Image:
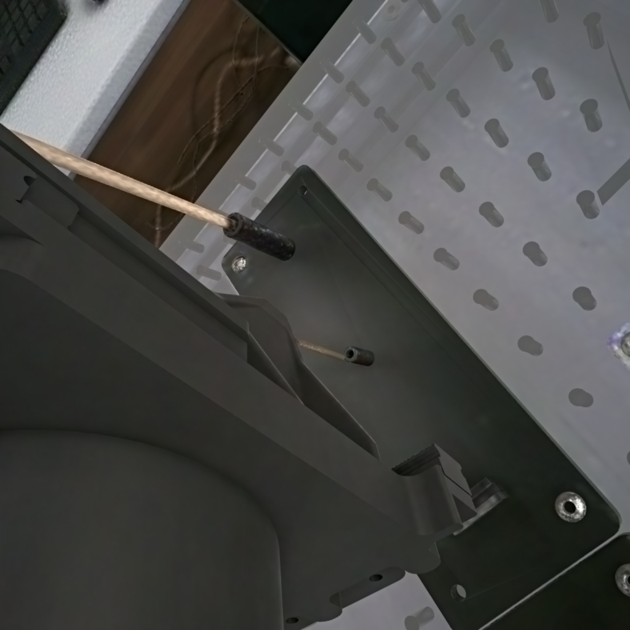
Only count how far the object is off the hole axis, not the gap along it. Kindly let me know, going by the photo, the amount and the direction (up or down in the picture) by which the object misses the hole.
Down, 2.1 mm
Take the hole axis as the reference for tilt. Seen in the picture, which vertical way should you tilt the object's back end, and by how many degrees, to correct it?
Down, 3.3°
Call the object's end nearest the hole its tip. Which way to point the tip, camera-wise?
Toward the camera.
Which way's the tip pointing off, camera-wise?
Away from the camera.
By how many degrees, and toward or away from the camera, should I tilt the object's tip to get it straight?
1.8 degrees, toward the camera.
